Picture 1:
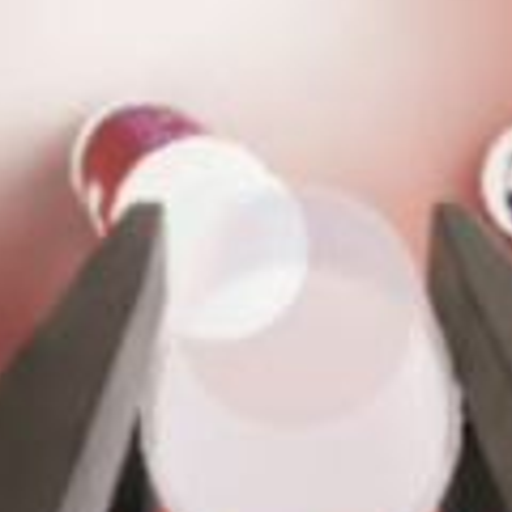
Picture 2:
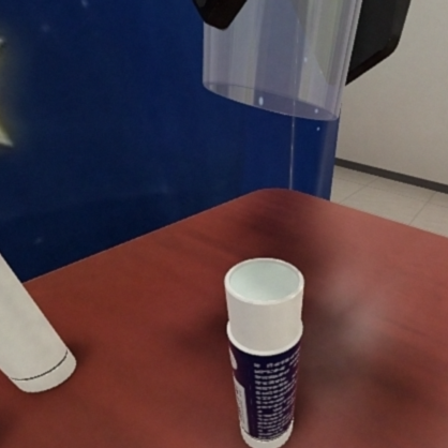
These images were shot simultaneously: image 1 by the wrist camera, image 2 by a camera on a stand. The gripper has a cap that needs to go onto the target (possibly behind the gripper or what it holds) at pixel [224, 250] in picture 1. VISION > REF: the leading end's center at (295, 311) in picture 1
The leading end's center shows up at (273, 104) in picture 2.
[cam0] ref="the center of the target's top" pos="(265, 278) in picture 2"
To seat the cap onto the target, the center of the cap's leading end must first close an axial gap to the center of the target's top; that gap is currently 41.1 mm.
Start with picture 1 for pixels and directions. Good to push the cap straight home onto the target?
Not yet. Swing the cap's back end 13° right and 6° up in the image, pivoting on its leading end. Move the cap 0.0010 m right and 0.0022 m down in the image. Then guide it straight on.
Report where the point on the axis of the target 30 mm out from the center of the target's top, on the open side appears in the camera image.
(278, 306)
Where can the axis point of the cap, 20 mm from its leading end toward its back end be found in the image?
(300, 398)
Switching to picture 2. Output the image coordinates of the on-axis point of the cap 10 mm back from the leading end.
(281, 34)
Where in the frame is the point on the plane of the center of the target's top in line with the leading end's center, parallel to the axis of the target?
(272, 280)
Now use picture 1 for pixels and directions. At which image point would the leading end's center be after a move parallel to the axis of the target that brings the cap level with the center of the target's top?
(216, 233)
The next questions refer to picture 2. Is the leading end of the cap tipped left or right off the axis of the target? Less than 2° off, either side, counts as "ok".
Left
